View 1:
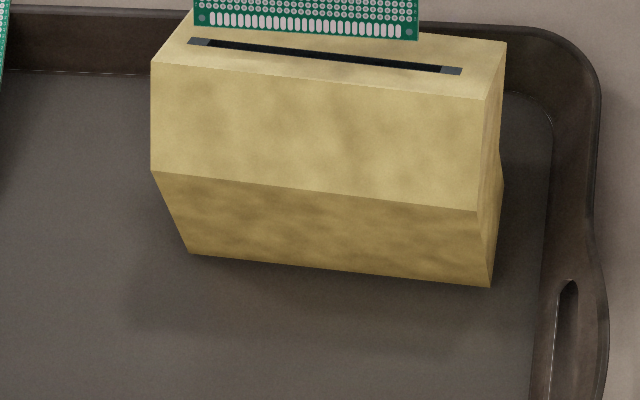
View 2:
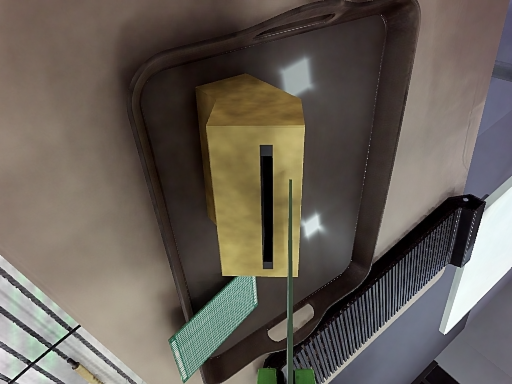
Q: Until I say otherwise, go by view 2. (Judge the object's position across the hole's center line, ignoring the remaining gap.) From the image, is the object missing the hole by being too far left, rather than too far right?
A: No
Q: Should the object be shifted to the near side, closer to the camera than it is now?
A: Yes
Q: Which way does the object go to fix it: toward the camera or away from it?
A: Toward the camera, 4.1 mm.
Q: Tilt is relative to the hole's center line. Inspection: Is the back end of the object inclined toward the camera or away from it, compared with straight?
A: The back end is inclined 2° away from the camera.
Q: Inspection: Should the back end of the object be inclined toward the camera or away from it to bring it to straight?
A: The back end should be inclined 2° toward the camera.
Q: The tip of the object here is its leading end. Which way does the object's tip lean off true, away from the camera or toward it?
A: Toward
